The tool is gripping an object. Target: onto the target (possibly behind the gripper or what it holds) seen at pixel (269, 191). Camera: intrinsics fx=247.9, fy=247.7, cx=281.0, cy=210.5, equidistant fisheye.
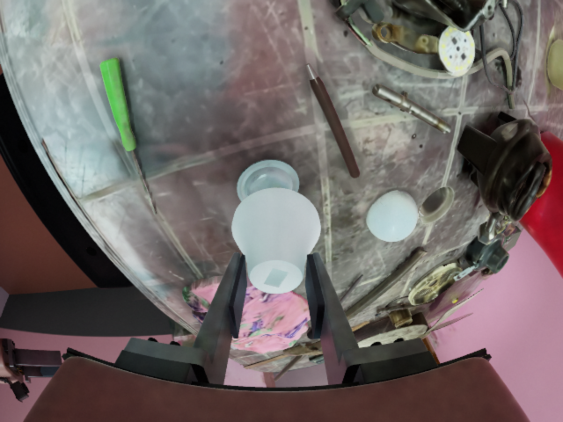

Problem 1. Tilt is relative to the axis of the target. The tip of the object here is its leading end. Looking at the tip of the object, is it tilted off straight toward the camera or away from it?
Away

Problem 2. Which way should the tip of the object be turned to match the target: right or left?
Left
